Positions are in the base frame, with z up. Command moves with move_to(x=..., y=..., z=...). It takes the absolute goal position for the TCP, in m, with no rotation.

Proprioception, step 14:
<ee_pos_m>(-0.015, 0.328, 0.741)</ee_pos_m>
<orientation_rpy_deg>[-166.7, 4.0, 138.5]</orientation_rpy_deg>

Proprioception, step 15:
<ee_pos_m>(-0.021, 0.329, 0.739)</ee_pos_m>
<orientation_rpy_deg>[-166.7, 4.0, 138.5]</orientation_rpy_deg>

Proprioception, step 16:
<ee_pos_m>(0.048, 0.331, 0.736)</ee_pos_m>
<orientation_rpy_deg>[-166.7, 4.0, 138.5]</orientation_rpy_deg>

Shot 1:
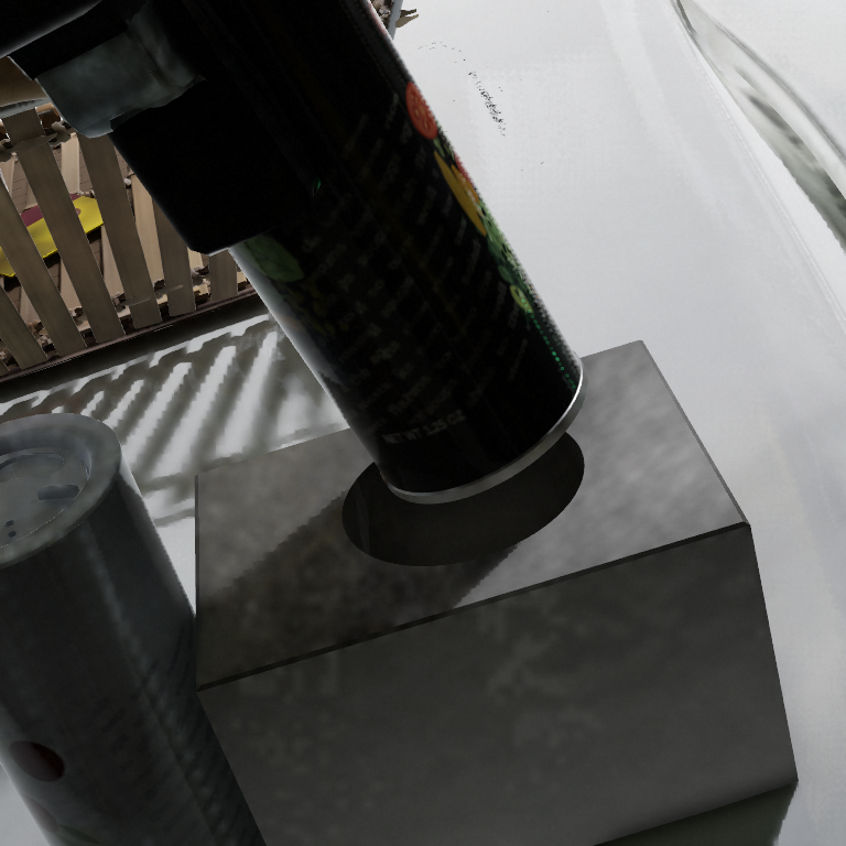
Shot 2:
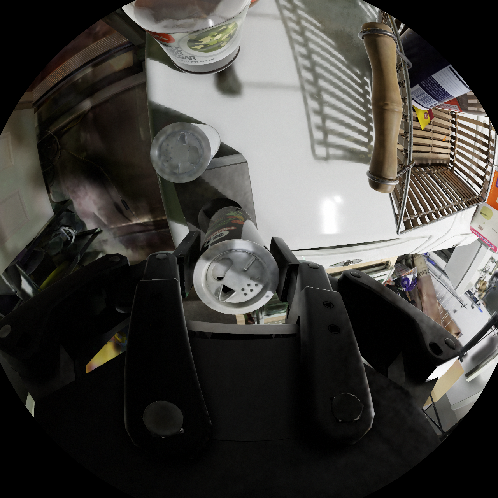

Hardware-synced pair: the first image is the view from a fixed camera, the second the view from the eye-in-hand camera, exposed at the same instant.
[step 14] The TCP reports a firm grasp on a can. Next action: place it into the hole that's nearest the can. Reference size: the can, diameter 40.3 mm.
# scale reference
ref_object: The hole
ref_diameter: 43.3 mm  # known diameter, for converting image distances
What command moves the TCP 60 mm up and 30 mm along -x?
move_to(x=0.018, y=0.331, z=0.796)

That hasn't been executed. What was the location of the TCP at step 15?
(-0.021, 0.329, 0.739)

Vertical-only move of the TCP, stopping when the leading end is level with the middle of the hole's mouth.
move_to(x=0.048, y=0.331, z=0.730)
